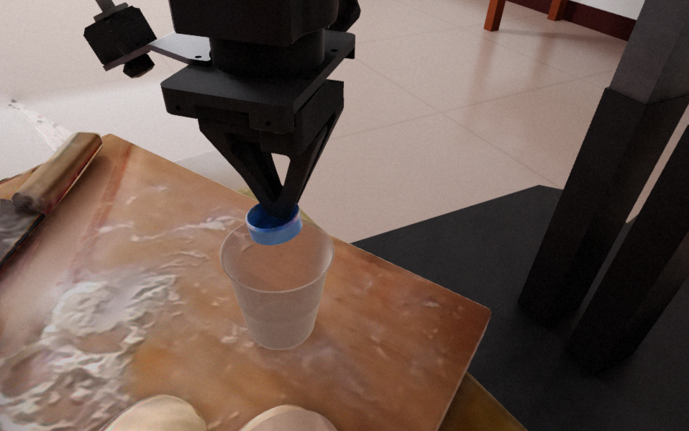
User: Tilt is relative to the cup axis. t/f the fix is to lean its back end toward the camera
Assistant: true

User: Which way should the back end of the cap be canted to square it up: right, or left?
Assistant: It should be canted right.
